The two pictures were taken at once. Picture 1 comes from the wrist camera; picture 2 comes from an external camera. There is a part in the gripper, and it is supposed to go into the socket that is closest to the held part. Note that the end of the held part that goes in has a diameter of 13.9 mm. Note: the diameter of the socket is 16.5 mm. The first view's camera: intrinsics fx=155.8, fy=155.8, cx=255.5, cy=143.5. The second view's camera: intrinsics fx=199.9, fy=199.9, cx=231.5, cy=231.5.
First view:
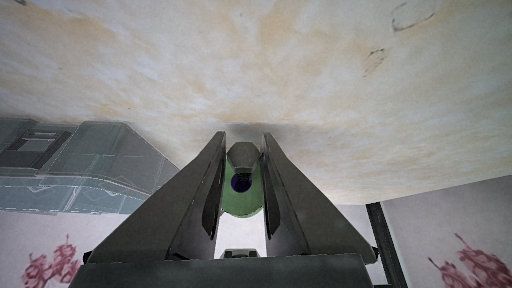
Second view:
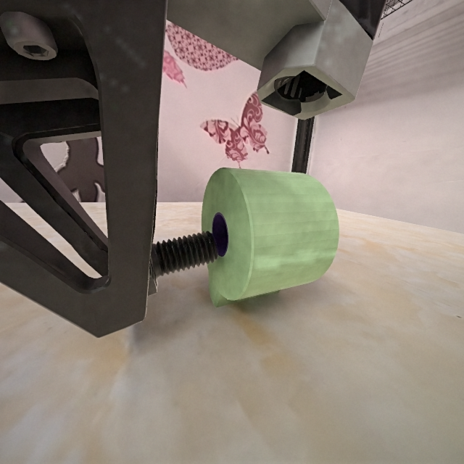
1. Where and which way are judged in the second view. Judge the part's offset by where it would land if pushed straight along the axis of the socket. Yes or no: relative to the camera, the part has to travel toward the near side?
Yes
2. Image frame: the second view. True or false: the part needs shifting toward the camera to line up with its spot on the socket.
True
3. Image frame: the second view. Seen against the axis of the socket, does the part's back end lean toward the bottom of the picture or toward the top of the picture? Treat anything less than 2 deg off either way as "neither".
Down
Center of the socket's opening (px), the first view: (241, 181)
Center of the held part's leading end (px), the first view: (245, 175)
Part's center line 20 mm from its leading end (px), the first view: (244, 163)
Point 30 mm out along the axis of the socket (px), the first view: (238, 170)
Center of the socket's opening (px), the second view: (219, 234)
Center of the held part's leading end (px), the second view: (213, 245)
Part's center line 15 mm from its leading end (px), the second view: (177, 253)
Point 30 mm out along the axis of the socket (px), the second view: (138, 241)
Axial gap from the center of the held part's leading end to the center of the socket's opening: 1.4 mm
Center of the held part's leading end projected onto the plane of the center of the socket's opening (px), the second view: (216, 245)
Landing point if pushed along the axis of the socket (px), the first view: (245, 175)
